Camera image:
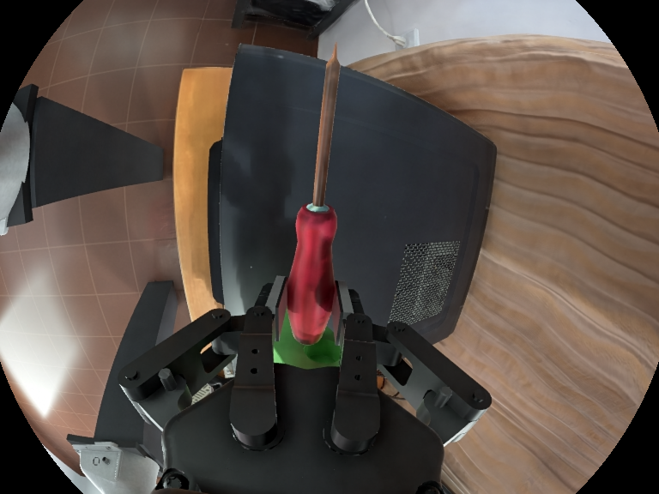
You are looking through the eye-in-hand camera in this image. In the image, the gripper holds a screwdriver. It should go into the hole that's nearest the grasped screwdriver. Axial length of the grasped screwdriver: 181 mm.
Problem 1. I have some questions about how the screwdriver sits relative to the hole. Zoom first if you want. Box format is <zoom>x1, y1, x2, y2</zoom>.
<zoom>230, 250, 390, 410</zoom>
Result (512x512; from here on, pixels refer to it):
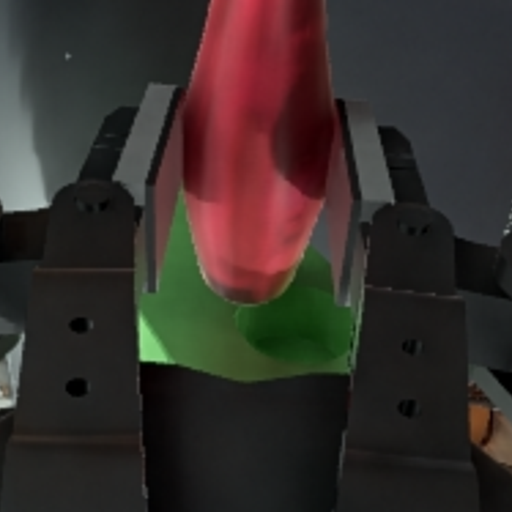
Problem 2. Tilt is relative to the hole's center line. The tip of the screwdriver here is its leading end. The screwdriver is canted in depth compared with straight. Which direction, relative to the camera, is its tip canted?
Away from the camera
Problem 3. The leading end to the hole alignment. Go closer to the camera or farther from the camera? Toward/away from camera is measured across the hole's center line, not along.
Closer
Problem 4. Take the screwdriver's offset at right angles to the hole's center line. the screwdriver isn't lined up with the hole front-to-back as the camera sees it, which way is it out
back, away from the camera
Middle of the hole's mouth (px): (298, 321)
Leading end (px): (246, 280)
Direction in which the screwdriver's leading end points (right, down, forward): [-0.11, 0.87, 0.48]
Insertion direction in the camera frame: [-0.13, 0.96, 0.26]
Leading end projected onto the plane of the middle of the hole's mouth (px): (244, 296)
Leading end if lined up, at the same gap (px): (300, 306)
